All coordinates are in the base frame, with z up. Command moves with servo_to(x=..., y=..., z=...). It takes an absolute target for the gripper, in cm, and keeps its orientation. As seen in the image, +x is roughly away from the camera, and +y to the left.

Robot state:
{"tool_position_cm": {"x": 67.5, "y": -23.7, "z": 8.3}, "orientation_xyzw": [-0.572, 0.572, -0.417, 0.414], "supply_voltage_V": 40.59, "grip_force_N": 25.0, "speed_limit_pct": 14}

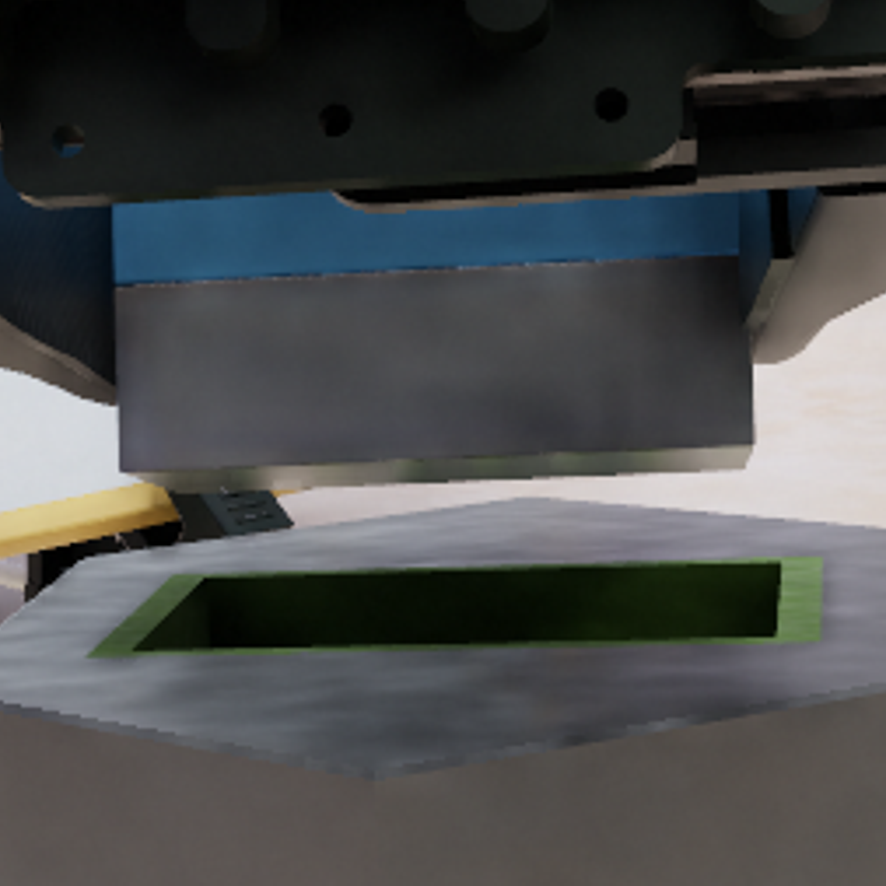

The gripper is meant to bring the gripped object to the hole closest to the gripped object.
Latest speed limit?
14%
